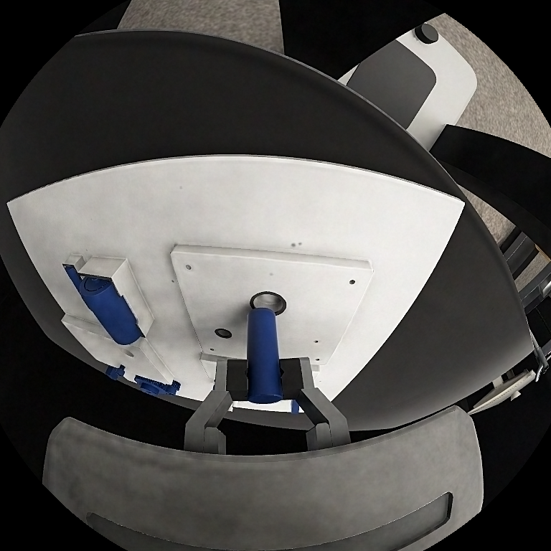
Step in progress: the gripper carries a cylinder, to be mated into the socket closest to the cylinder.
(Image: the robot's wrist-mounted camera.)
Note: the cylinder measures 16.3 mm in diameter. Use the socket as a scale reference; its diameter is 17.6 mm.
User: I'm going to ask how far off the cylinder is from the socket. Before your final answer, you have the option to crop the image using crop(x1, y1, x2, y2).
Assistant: crop(180, 260, 330, 410)
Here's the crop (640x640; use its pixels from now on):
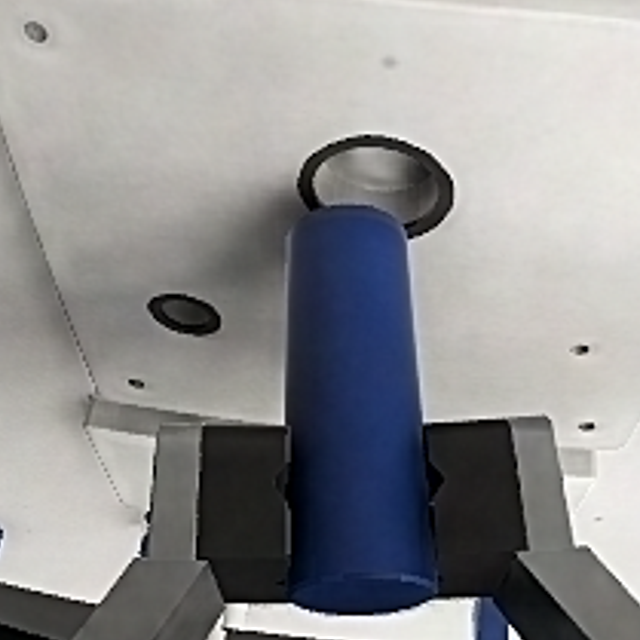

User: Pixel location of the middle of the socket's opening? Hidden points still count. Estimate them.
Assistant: (375, 191)

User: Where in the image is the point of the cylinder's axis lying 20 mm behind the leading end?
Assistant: (351, 366)

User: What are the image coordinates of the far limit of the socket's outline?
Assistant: (370, 231)

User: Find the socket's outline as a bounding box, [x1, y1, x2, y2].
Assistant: [312, 147, 438, 231]

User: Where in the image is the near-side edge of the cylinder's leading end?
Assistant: (351, 200)

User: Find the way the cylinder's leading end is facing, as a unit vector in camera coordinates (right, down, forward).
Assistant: [-0.07, -0.66, 0.75]

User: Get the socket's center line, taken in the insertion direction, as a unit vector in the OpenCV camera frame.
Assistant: [0.06, -0.65, 0.76]

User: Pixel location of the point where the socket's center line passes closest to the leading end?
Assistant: (370, 232)

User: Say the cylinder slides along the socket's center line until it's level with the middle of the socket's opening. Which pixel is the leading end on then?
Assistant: (352, 198)

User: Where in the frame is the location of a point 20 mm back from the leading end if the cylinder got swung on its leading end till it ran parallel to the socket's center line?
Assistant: (330, 364)

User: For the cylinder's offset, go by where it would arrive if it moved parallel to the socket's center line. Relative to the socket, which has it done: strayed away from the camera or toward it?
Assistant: away

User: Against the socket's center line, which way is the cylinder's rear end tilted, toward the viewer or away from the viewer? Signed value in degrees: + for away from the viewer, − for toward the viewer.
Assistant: 0
